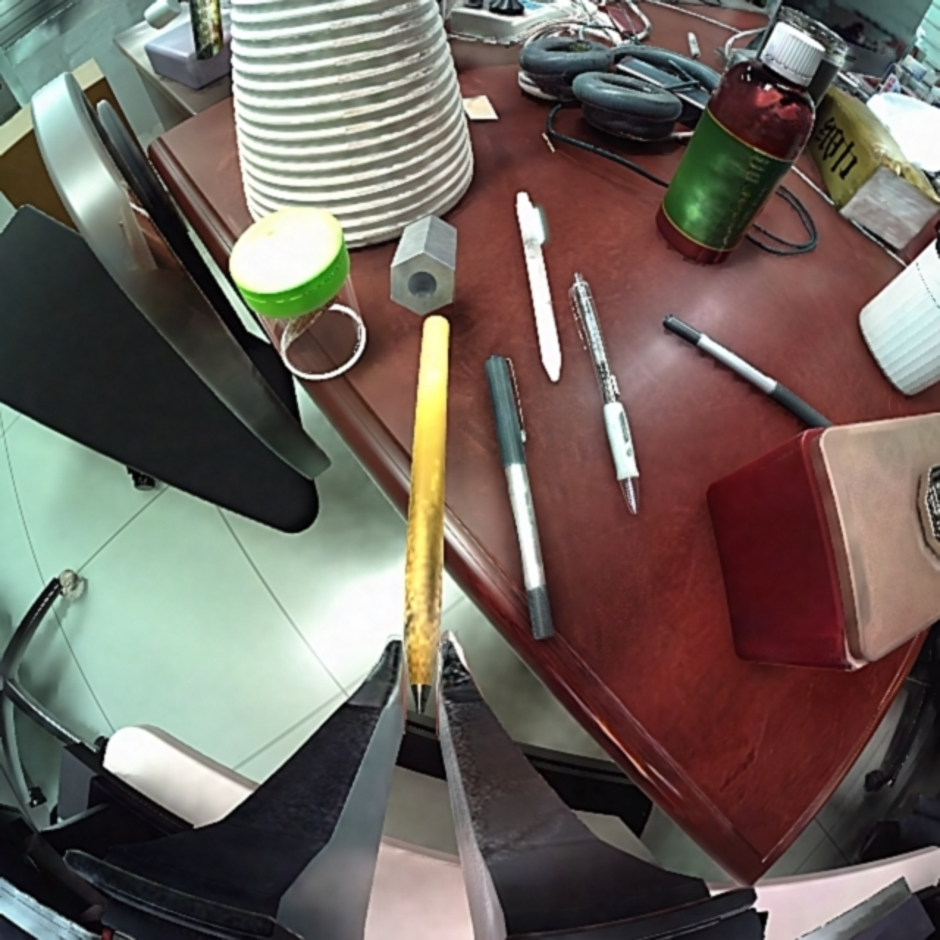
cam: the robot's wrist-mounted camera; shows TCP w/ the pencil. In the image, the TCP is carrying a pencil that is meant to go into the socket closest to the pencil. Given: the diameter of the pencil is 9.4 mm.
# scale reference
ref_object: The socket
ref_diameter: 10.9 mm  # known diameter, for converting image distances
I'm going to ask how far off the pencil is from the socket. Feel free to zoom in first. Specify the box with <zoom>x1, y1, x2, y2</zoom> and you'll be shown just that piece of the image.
<zoom>350, 200, 530, 380</zoom>
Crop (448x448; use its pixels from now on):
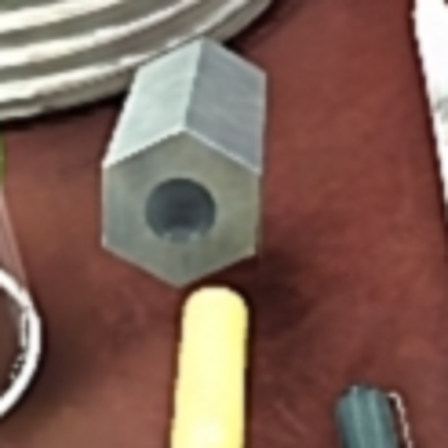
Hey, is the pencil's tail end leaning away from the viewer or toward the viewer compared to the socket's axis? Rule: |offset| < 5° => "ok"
Away
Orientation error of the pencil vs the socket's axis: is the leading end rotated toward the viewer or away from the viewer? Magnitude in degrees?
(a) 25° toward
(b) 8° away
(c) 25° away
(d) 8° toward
d
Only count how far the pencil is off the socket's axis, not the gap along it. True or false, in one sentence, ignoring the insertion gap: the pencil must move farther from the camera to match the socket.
False, it must not move farther from the camera.
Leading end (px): (215,312)
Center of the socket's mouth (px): (180,210)
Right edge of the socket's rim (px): (216,215)
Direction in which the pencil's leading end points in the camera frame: [-0.01, -0.81, 0.58]
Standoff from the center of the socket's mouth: 5.5 mm
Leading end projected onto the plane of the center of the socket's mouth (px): (217,295)
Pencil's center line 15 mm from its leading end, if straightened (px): (210,363)
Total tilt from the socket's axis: 8°
